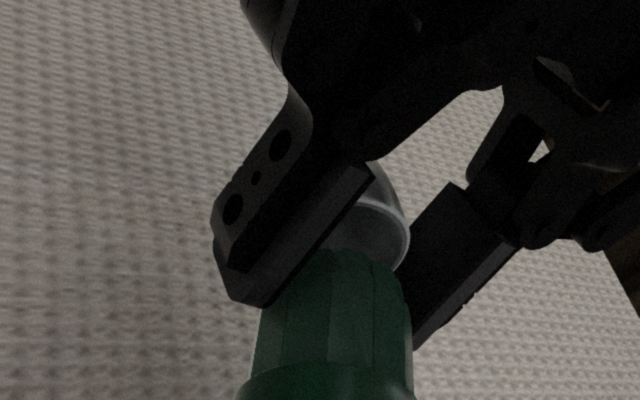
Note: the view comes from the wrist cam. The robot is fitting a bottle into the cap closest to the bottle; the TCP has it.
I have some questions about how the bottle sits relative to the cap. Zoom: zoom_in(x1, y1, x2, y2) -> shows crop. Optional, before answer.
zoom_in(150, 60, 490, 400)
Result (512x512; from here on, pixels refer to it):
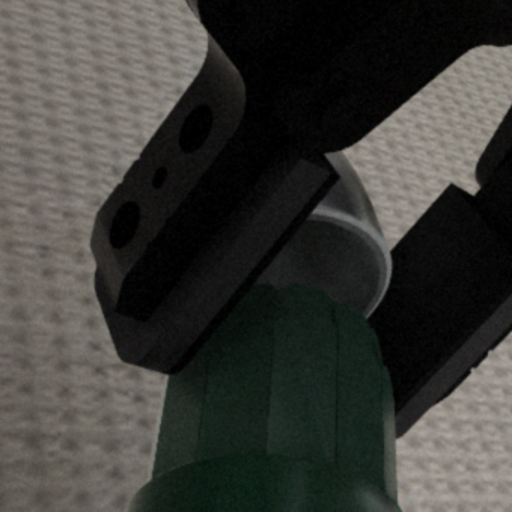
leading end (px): (280, 349)
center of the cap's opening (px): (269, 295)
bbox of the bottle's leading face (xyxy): [180, 278, 381, 412]
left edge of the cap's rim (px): (159, 324)
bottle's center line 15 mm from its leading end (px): (274, 432)
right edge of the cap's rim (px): (380, 266)
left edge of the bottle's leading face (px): (182, 356)
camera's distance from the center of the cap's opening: 16.0 cm
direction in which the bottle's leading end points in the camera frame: [0.07, -0.67, 0.74]
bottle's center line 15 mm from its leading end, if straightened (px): (303, 437)
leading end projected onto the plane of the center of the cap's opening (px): (269, 309)
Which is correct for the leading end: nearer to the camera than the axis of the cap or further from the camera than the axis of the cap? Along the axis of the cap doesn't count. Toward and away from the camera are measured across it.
further
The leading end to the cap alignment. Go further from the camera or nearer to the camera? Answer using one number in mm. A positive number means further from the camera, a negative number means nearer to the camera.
-3
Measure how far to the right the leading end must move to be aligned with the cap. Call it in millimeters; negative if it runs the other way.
1
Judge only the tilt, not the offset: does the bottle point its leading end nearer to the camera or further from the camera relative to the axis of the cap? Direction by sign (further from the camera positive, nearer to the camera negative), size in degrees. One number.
9
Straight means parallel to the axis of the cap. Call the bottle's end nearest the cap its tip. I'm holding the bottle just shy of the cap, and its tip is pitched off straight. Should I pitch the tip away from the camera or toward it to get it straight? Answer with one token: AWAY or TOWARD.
TOWARD
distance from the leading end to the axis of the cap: 3 mm
